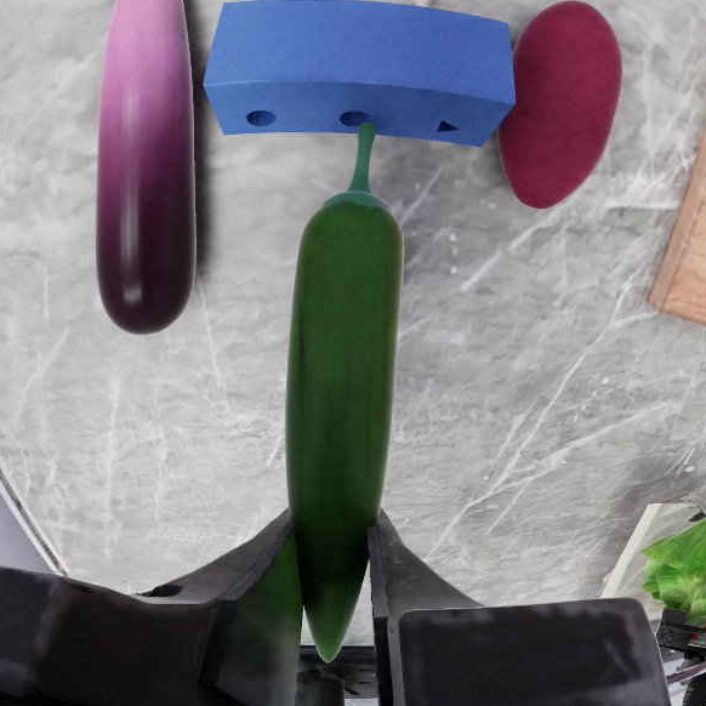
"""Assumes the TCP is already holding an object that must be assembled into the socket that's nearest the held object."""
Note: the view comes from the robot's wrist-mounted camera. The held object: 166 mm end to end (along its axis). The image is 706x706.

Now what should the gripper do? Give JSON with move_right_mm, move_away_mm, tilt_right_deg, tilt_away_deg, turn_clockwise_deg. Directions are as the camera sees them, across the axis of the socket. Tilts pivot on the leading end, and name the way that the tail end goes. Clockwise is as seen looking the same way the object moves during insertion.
{"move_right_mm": -3.8, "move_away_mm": -0.5, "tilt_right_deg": 3, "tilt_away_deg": 0, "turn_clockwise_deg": 0}

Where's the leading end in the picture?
[367, 125]

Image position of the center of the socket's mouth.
[354, 118]

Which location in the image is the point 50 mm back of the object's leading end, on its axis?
[350, 290]

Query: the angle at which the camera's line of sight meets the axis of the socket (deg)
58°

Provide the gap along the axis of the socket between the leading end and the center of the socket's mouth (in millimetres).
2.0 mm

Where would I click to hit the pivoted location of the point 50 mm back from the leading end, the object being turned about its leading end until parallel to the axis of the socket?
[360, 291]

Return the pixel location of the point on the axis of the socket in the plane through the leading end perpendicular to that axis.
[354, 124]

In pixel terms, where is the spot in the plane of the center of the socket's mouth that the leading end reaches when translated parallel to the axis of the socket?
[368, 120]
